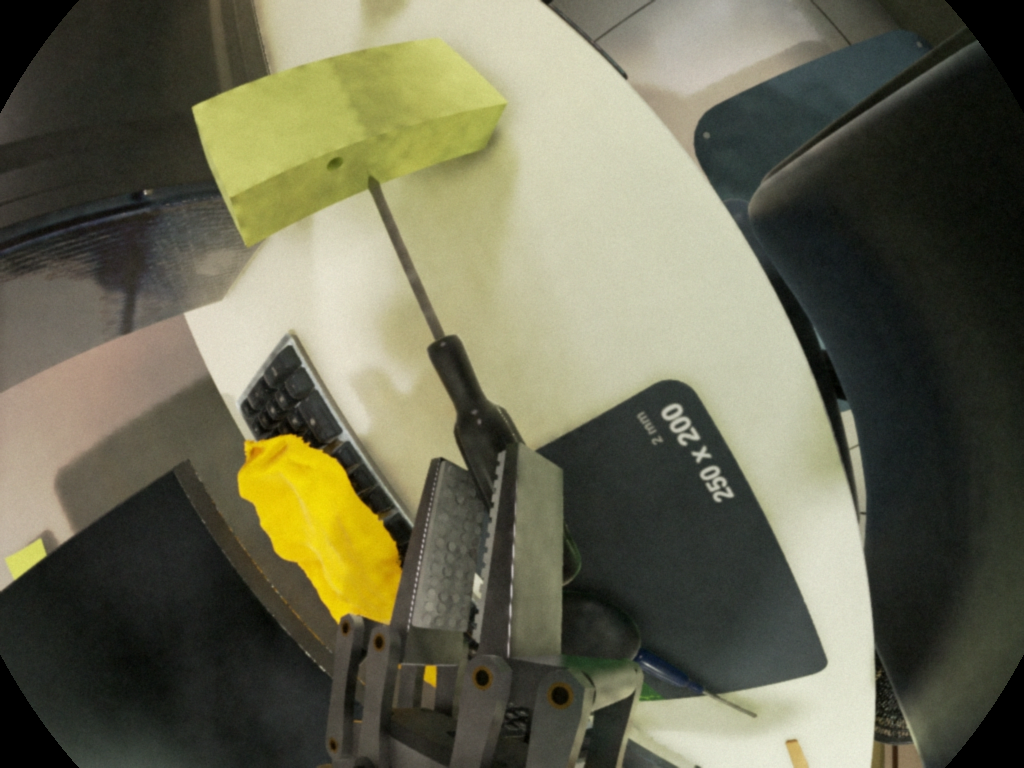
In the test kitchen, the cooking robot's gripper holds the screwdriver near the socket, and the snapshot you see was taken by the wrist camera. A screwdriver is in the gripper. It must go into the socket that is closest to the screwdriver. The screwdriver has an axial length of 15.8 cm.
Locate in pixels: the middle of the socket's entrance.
[335, 163]
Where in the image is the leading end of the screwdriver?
[367, 169]
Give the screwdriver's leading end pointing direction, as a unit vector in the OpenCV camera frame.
[-0.41, -0.90, -0.14]
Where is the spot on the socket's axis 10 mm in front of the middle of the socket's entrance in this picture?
[349, 183]
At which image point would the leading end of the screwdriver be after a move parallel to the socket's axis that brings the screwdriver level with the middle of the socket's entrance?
[364, 166]
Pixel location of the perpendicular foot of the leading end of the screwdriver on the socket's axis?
[337, 167]
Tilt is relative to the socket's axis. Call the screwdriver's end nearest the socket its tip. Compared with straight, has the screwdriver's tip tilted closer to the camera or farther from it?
Closer to the camera.
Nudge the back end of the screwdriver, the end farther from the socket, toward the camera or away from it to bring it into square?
Toward the camera
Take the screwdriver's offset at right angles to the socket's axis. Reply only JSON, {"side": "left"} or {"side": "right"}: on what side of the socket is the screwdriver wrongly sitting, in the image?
{"side": "right"}
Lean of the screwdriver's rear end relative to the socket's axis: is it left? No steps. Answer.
Yes
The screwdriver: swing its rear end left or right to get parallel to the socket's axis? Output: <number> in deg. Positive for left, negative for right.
-11
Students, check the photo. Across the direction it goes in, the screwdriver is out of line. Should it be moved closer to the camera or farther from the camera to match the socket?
Closer
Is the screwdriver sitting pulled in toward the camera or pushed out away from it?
Pushed out away from the camera, 11 mm.
